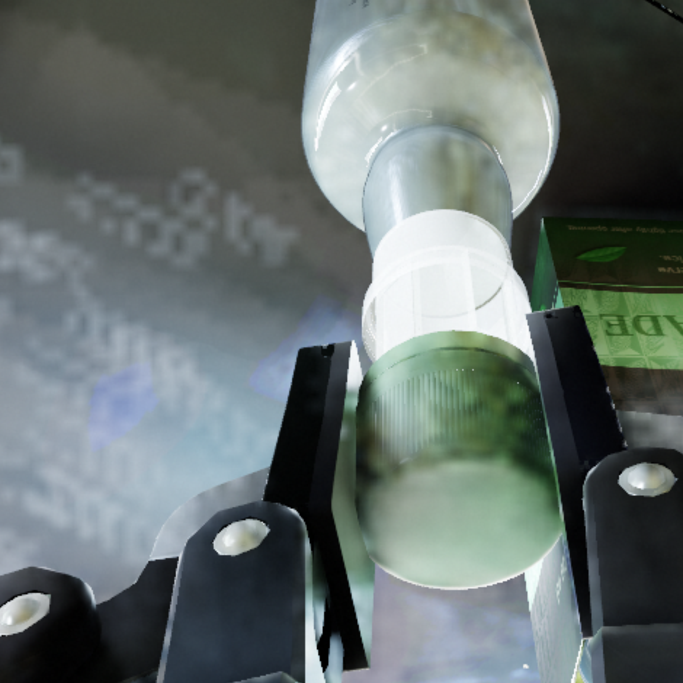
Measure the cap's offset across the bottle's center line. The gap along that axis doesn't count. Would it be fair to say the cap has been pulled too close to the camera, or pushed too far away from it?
pushed
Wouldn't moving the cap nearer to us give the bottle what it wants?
Yes
